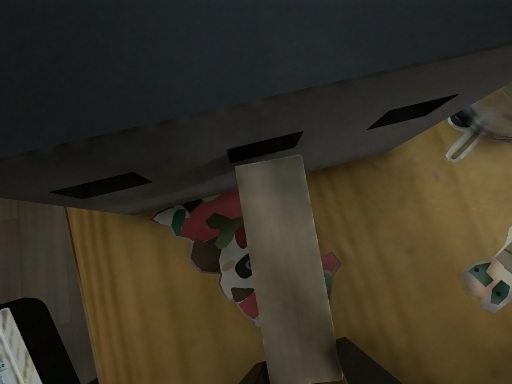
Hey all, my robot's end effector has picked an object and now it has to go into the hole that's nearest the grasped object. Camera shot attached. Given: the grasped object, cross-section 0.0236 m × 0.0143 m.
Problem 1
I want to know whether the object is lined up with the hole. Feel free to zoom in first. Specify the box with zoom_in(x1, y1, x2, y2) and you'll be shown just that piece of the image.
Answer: zoom_in(120, 50, 420, 350)
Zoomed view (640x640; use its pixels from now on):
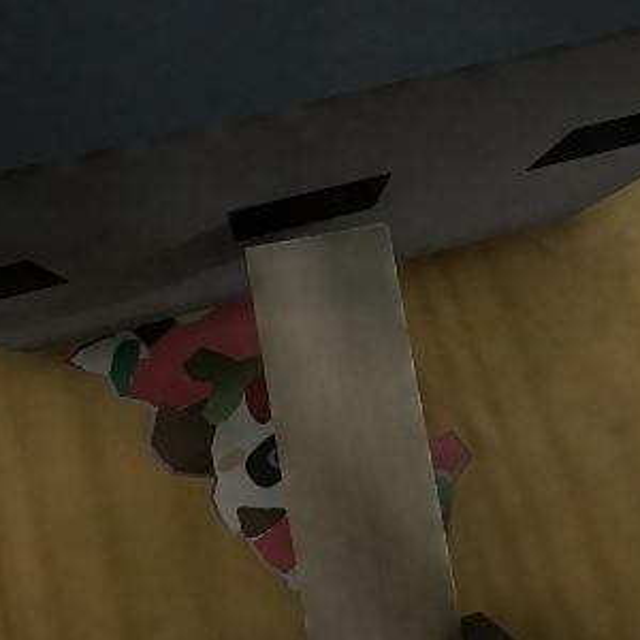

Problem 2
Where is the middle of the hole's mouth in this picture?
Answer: (307, 210)

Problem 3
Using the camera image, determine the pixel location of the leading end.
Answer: (316, 242)

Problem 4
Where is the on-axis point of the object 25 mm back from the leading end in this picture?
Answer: (341, 384)

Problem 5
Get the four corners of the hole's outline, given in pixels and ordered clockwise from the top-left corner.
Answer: (227, 212), (393, 172), (372, 208), (234, 242)

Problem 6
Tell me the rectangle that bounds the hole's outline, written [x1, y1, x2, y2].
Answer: [227, 172, 393, 242]

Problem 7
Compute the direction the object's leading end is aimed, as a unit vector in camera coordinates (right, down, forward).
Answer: [-0.16, -0.98, 0.08]

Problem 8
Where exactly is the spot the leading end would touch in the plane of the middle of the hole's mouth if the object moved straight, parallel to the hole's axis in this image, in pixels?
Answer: (307, 209)

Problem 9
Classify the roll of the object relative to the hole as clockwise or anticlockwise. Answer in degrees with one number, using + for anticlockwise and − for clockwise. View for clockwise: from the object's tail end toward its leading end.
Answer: 8

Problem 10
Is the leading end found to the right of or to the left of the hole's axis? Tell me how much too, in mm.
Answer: 0 mm

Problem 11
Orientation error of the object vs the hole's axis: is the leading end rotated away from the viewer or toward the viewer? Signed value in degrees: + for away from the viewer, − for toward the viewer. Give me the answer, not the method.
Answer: -3

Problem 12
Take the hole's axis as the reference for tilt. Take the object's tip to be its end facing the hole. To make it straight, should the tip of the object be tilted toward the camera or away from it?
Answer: The tip should be tilted 3° away from the camera.

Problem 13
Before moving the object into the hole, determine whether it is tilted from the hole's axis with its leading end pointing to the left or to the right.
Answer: right
